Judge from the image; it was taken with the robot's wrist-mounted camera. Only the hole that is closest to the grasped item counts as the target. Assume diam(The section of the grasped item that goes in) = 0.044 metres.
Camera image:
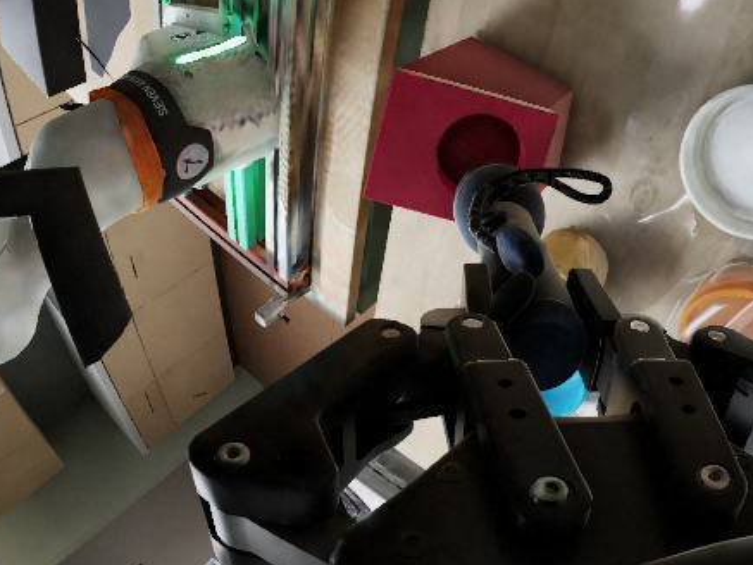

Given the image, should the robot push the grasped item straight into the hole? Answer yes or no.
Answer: No. Move the grasped item 7.4 mm left and 19.1 mm up in the image. Then push it straight in.

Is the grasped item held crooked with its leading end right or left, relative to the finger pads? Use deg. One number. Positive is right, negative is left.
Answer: 1.4

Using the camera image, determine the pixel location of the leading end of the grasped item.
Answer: (496, 200)

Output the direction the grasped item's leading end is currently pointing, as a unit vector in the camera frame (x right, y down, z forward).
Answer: [0.03, -0.23, 0.97]

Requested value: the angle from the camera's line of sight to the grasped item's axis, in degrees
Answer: 16.0

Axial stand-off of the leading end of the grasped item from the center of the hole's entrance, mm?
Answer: Hard to tell when looking along the axis: about 0 to 30 mm. A side view would settle it.

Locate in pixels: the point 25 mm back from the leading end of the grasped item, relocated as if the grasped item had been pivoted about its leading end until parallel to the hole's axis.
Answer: (500, 215)

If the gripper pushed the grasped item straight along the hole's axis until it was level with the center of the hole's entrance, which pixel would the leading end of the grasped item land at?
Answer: (494, 194)
